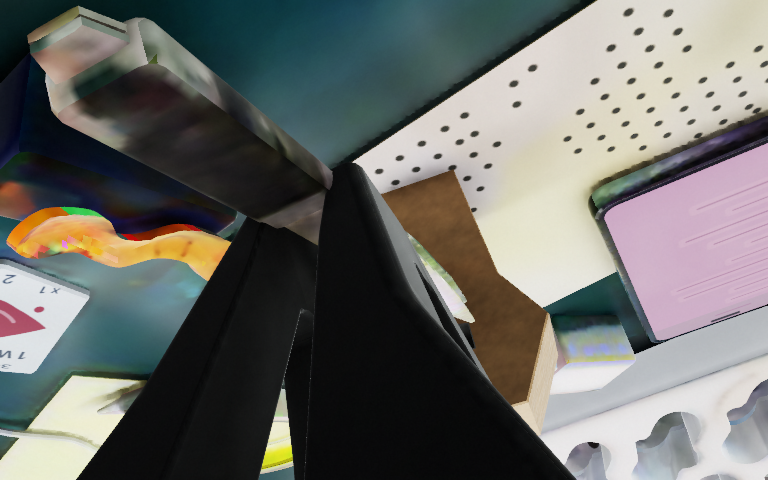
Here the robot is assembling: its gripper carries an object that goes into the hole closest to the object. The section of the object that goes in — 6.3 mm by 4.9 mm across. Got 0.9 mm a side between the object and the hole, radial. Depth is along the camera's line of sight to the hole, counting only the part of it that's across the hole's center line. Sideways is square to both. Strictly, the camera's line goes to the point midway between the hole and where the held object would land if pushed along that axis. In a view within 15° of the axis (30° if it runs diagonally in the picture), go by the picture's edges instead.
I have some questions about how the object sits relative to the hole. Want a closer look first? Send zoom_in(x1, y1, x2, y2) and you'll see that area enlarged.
zoom_in(390, 210, 560, 380)
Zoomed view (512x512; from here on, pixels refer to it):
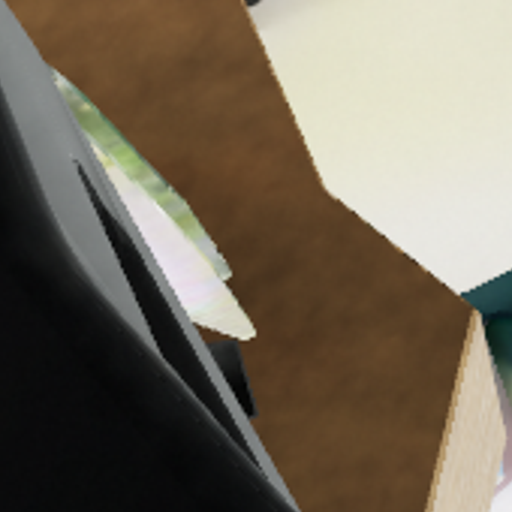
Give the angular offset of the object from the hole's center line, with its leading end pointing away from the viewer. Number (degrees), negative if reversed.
+14
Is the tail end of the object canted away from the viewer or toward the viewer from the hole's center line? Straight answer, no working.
toward
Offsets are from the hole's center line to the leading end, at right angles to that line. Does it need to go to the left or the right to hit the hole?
left
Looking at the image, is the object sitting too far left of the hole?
No
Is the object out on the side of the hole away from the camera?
Yes
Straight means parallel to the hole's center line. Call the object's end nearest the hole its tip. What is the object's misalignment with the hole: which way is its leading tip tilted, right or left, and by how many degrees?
Right, 7 degrees
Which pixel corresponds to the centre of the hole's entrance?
(208, 389)
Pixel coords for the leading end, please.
(236, 303)
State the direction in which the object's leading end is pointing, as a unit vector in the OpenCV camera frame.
[0.30, 0.23, 0.93]
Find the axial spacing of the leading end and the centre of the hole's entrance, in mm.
9.1
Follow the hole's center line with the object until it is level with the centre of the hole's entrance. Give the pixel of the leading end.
(255, 344)
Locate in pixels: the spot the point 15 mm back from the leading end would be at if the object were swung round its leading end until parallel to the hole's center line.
(201, 228)
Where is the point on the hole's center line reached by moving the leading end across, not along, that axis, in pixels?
(187, 350)
